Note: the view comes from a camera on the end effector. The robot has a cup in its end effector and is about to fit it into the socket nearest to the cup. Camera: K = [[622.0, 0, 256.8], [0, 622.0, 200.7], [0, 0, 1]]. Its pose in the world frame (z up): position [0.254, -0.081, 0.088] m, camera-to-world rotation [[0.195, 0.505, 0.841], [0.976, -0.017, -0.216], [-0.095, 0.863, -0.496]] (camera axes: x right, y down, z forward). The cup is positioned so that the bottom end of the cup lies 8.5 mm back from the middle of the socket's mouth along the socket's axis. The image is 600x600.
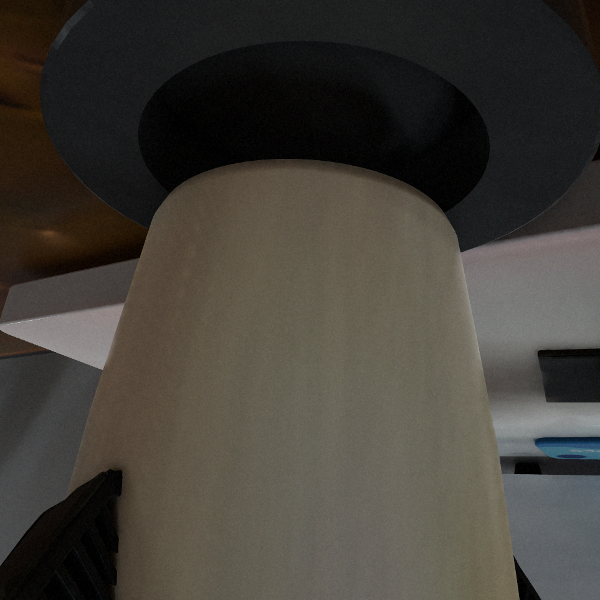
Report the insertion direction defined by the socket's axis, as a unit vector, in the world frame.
[0.00, 0.00, -1.00]

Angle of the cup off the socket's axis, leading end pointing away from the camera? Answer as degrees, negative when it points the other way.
-1

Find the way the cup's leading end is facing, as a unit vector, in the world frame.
[-0.02, 0.00, -1.00]

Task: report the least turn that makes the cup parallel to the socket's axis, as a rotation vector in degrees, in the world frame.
[0, -1, 0]

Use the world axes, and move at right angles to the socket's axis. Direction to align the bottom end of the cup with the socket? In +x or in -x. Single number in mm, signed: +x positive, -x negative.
-14

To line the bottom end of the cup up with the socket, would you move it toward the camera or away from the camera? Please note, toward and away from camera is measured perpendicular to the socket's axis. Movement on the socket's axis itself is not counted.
Toward

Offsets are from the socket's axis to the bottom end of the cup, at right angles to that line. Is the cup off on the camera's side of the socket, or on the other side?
the other side

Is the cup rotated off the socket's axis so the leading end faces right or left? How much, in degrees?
0 degrees
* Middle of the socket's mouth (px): (308, 164)
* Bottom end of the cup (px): (302, 230)
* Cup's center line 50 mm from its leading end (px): (286, 463)
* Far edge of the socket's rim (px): (303, 240)
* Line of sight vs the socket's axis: 56 degrees
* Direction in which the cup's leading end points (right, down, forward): [0.09, -0.87, 0.48]
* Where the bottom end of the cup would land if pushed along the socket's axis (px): (304, 198)
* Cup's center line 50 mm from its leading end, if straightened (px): (287, 463)
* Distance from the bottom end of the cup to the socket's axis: 15 mm
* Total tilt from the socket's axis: 1 degree
